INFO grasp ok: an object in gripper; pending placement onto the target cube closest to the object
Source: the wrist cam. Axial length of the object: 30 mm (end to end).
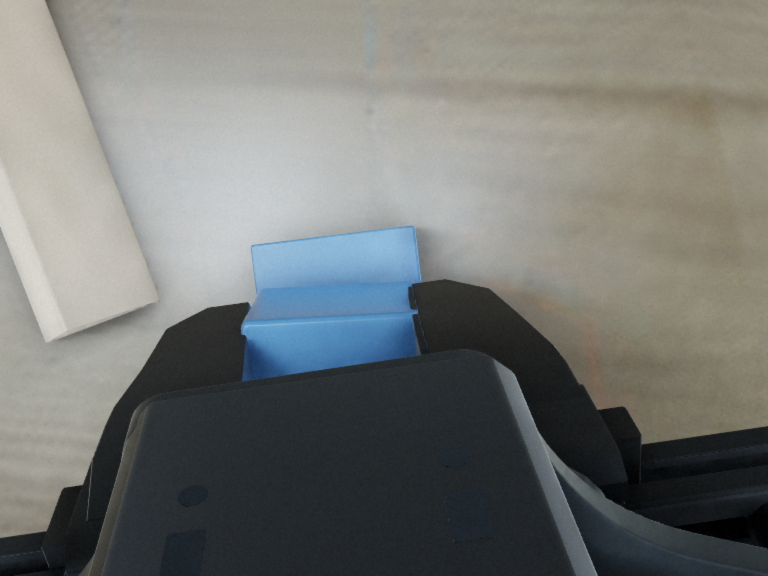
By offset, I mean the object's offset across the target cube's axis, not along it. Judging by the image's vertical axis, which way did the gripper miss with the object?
Down
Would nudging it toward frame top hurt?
No
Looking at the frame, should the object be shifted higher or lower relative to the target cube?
Higher
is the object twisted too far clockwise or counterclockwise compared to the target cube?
clockwise
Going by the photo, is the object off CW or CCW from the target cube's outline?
It's off 4.4° CW.
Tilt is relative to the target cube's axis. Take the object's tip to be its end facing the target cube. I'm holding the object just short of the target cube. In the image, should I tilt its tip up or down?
Down
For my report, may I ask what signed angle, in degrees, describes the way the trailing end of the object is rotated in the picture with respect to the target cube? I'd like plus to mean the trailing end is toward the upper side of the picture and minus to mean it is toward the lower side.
-5.3°
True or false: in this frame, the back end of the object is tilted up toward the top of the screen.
False
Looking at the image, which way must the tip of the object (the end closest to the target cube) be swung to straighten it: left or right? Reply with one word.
right
